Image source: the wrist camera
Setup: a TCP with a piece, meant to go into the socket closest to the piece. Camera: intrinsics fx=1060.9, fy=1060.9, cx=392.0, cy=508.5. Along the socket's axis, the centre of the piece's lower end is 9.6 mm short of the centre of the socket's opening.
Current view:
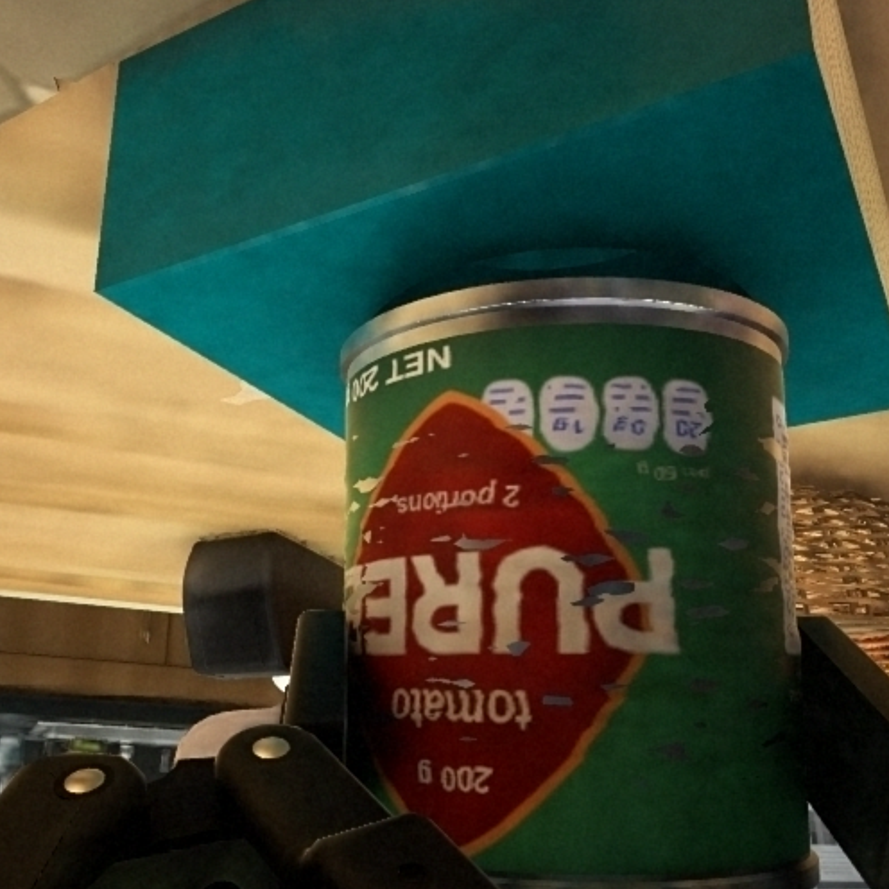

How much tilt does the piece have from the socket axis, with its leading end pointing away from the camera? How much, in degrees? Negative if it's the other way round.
-9

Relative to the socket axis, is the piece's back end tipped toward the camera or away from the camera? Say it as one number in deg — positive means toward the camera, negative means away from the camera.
-9

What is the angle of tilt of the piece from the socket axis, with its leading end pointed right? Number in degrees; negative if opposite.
1

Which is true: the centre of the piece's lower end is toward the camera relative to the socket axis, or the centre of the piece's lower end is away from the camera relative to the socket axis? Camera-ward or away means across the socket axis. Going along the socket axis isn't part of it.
toward

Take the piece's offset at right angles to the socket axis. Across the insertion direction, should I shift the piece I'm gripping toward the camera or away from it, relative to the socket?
I should shift it away from the camera.

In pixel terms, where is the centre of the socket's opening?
(556, 353)

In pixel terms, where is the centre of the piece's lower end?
(557, 356)

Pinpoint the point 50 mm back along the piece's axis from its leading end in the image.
(563, 683)

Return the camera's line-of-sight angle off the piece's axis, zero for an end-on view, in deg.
73°

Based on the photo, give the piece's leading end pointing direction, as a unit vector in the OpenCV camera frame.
[0.01, -0.99, 0.16]

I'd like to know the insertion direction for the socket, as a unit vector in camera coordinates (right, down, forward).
[0.01, -0.95, 0.31]

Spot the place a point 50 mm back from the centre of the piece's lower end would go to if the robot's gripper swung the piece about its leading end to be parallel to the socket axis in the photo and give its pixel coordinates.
(569, 679)

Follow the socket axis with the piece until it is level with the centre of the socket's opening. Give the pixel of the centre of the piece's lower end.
(554, 301)

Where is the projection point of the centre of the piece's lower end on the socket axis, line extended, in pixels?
(558, 404)
